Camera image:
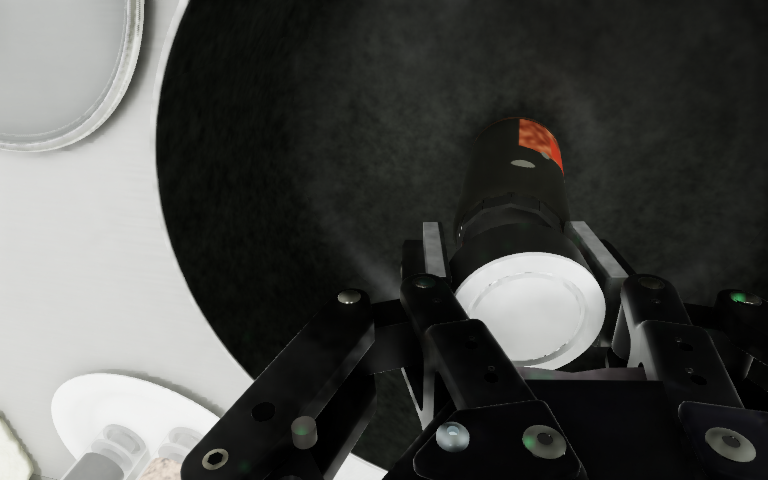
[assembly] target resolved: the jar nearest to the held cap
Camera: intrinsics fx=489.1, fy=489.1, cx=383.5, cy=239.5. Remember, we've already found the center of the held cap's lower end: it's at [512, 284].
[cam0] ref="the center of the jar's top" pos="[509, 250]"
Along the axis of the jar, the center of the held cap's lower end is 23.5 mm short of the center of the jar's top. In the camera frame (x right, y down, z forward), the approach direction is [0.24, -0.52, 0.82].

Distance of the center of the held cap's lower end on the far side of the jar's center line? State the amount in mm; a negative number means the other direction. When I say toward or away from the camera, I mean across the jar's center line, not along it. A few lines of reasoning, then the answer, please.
Leading end at [512, 284], jar at [509, 250]
Gap along the axis ≈ 23.5 mm
Pushed straight on, it lands at [514, 242]
Its miss has a component of 8.5 px closer to the camera
Scale that way ≈ 2.53 px/mm
Offset = 8.5 / 2.53 = 3.4 mm
Final answer: -3.4
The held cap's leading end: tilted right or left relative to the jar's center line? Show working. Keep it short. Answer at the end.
Leading end at [512, 284]
10 mm back along its center line: [520, 305]
If it were straight, that would be at [512, 305]
The difference has a component of 8.0 px right
At about 3.76 px/mm, that's 8.0 / 3.76 = 2.1 mm
Its rear end leans asin(2.1 / 10) = 12° that way, so its leading end points left
Final answer: Left
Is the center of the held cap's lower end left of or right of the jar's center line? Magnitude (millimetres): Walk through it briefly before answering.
Leading end at [512, 284], jar at [509, 250]
Gap along the axis ≈ 23.5 mm
Pushed straight on, it lands at [514, 242]
Its miss has a component of 4.8 px right
Scale that way ≈ 3.09 px/mm
Offset = 4.8 / 3.09 = 1.6 mm
Final answer: Right, 1.6 mm
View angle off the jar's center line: 33°
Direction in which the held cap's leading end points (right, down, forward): [0.03, -0.51, 0.86]
